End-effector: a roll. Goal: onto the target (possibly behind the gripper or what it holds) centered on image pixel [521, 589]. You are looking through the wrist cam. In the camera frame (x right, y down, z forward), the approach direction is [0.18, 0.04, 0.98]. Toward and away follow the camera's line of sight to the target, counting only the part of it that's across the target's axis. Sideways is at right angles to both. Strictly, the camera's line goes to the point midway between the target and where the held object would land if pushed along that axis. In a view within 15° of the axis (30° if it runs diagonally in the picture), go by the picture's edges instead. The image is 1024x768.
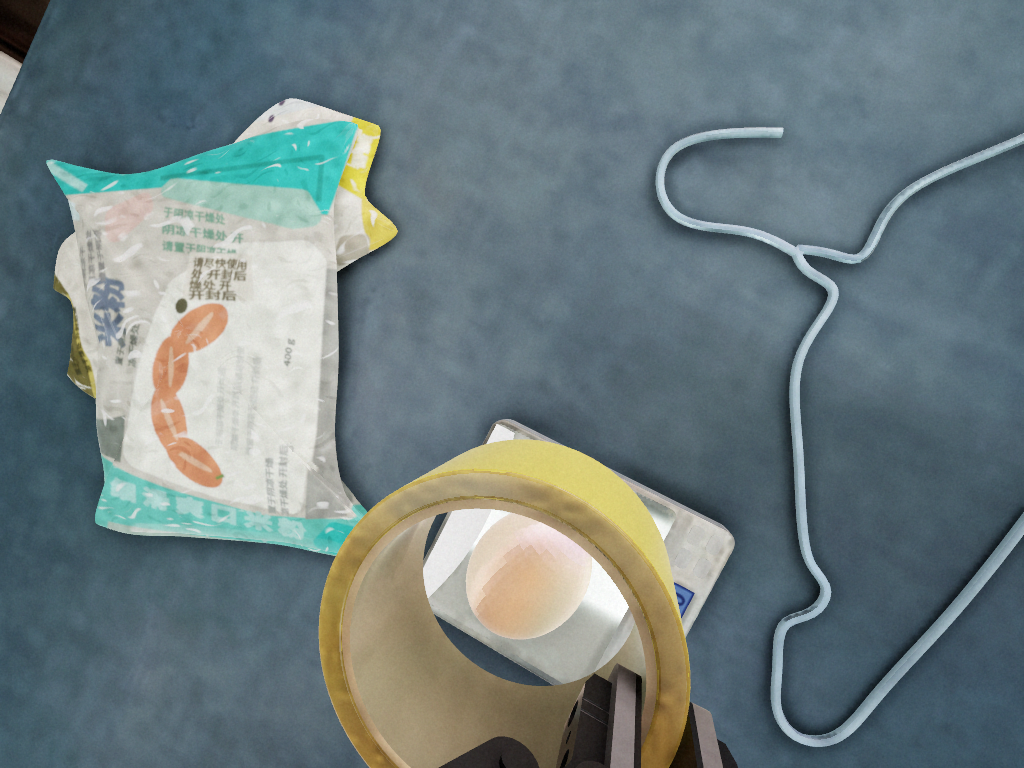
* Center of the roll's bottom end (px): [526, 577]
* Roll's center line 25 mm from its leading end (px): [511, 610]
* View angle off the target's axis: 22°
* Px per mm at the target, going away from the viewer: 2.5
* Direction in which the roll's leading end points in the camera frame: [0.22, -0.05, 0.97]
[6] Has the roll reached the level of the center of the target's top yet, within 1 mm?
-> No
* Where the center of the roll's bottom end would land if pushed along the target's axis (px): [530, 568]
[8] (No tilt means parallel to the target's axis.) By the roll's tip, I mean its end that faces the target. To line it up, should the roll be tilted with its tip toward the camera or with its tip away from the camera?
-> Tilt it 6° with its tip away from the camera.
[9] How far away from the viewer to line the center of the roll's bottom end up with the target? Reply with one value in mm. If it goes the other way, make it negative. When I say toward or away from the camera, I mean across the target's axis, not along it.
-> 9
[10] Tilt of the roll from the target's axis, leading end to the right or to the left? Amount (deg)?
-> 0°
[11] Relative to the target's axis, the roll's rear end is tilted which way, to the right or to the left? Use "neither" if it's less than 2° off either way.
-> neither
